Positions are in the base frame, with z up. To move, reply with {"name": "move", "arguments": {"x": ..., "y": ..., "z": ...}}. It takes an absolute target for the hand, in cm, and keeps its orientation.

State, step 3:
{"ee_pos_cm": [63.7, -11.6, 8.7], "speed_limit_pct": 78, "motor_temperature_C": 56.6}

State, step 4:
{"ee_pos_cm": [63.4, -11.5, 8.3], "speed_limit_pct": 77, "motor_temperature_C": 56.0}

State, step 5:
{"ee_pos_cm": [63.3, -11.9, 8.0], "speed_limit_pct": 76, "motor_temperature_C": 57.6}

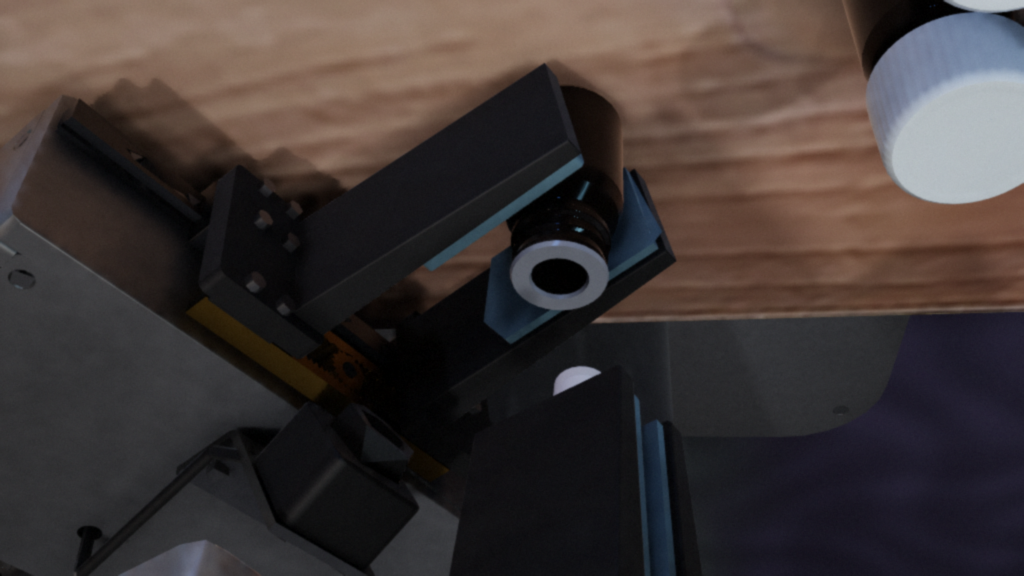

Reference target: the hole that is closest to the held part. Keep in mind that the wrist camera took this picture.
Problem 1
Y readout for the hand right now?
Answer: -11.9 cm
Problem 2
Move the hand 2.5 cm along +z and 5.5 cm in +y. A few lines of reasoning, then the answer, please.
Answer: Now at [63.3, -11.9, 8.0]
Move by [0.0, 5.5, 2.5]
x: 63.3 + 0.0 = 63.3
y: -11.9 + 5.5 = -6.4
z: 8.0 + 2.5 = 10.5
Answer: {"name": "move", "arguments": {"x": 63.3, "y": -6.4, "z": 10.5}}
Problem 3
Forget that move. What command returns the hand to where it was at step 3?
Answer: {"name": "move", "arguments": {"x": 63.7, "y": -11.6, "z": 8.7}}
